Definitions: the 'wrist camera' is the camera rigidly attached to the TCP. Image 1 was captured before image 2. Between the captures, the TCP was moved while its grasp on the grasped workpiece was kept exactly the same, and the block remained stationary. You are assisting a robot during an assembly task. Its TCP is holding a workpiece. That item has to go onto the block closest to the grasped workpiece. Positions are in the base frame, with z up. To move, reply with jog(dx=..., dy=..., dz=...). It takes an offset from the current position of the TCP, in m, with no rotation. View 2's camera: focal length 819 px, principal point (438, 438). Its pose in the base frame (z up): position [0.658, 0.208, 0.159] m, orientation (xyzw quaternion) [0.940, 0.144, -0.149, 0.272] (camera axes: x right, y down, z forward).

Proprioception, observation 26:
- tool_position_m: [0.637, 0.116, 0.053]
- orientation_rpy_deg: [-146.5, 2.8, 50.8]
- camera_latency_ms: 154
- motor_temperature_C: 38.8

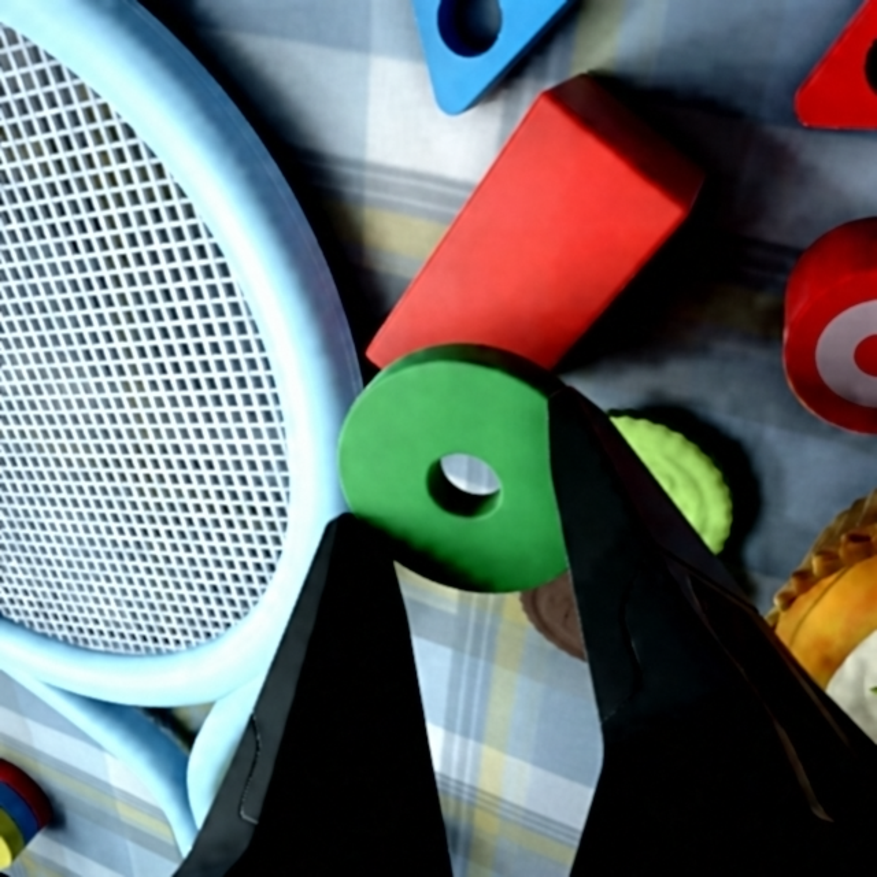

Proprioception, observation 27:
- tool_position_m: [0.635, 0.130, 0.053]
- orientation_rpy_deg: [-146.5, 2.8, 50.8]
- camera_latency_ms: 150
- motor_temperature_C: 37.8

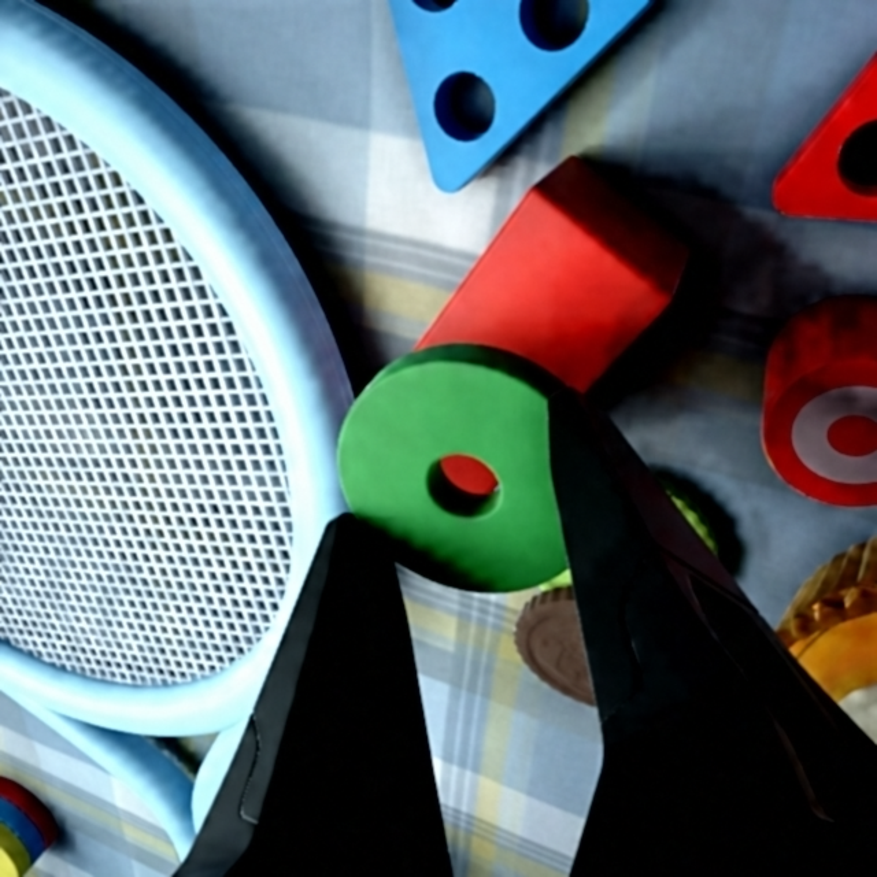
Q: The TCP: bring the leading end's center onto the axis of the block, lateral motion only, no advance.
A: jog(dx=-0.004, dy=0.009, dz=0.000)

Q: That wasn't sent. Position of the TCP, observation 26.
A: [0.637, 0.116, 0.053]

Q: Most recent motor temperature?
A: 37.8 C
